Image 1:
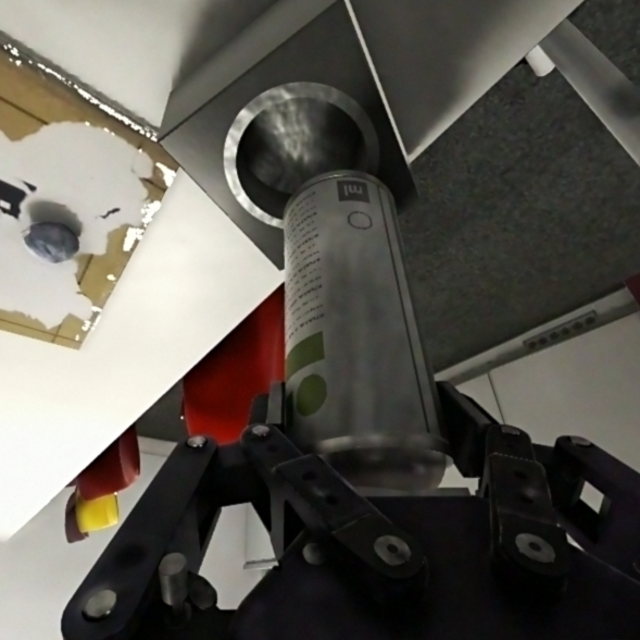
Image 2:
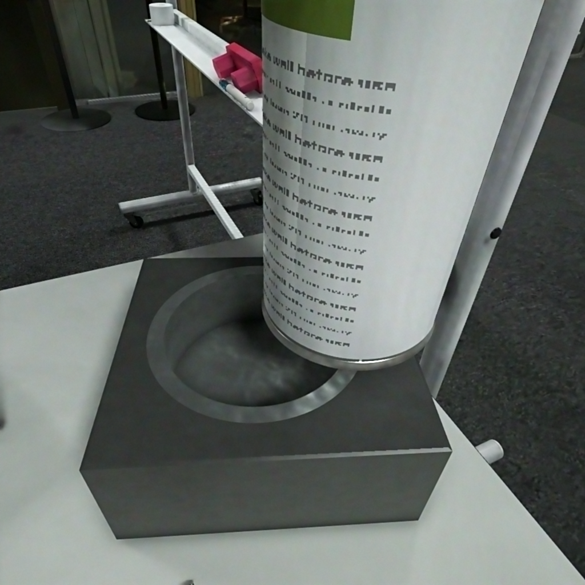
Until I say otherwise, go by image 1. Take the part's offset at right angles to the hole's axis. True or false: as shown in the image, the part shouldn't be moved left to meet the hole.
False
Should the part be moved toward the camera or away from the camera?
toward the camera
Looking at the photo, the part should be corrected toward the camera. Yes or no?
Yes
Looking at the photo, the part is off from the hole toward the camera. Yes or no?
No
